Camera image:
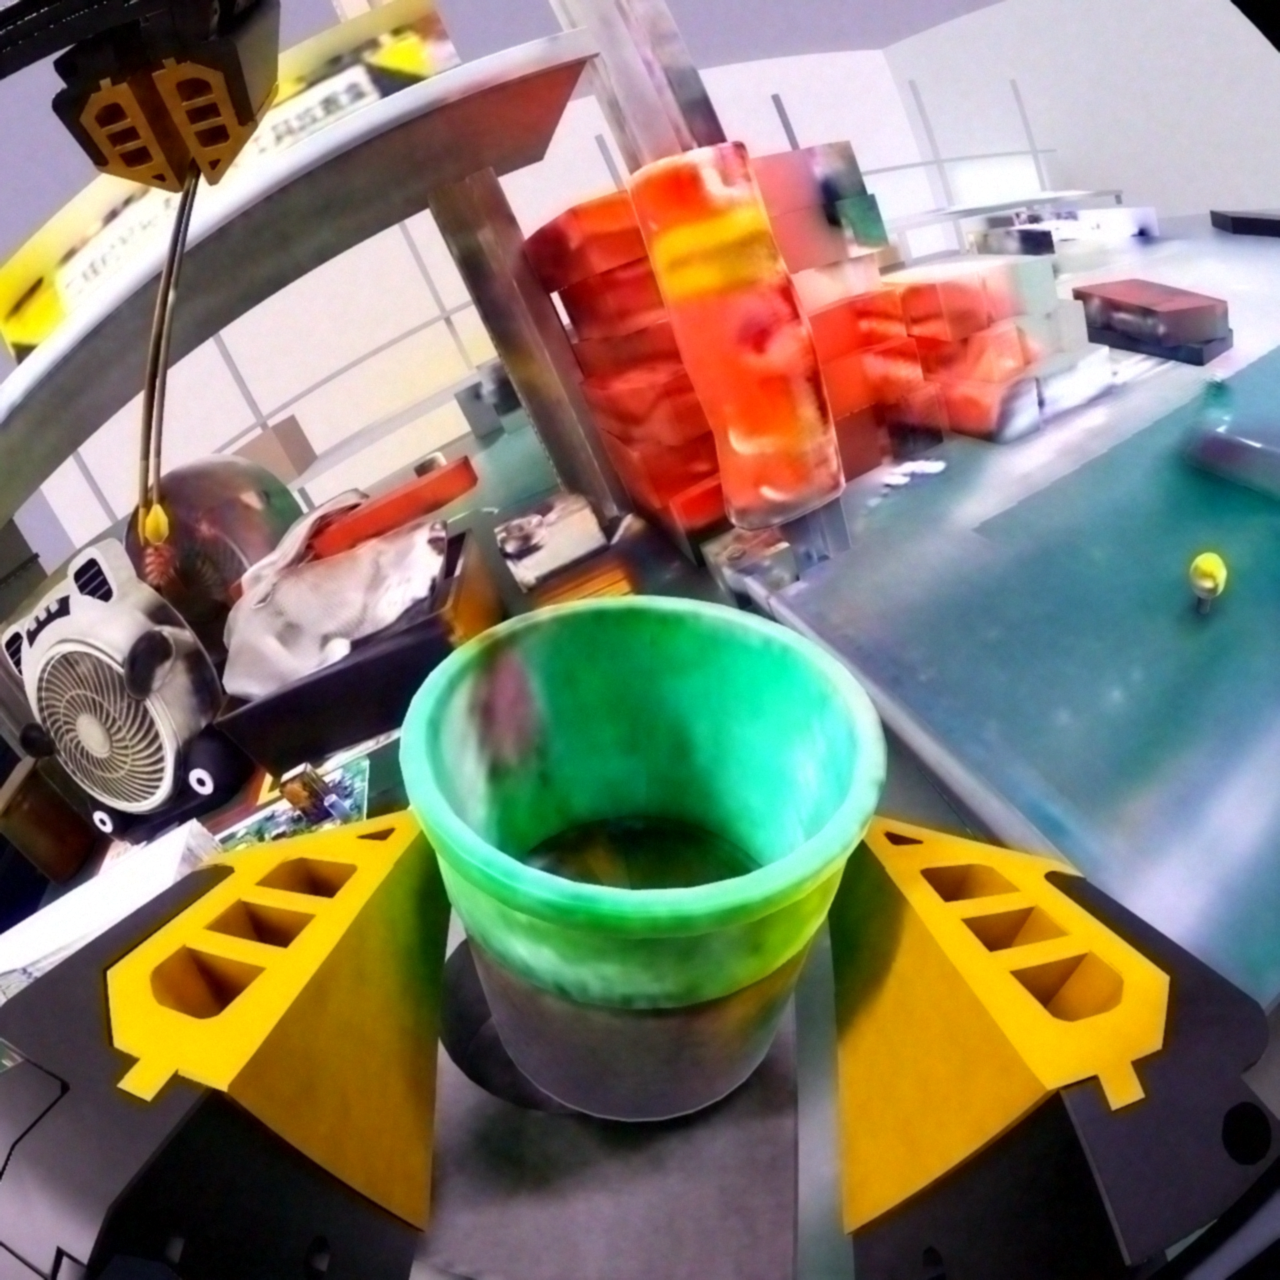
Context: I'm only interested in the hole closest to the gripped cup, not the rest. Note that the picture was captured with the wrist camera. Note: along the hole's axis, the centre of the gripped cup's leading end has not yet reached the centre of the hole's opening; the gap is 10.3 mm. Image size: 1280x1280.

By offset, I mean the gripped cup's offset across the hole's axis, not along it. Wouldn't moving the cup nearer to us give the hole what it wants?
No

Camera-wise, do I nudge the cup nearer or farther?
farther

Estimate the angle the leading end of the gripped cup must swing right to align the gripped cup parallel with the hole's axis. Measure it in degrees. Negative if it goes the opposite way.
-1

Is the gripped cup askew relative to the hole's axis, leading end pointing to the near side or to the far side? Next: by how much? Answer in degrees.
10° to the far side

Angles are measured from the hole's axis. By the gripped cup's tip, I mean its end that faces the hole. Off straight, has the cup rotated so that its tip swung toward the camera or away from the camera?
Away from the camera

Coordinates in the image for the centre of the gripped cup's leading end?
(636, 988)

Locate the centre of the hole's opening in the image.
(569, 994)

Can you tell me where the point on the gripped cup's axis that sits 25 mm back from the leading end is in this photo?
(638, 923)

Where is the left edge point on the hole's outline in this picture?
(435, 988)

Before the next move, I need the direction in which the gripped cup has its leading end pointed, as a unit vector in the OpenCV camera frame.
[-0.02, 0.85, 0.53]

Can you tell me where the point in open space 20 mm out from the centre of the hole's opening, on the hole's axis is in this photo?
(565, 935)

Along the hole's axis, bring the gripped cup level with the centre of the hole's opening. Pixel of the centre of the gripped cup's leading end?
(635, 1016)
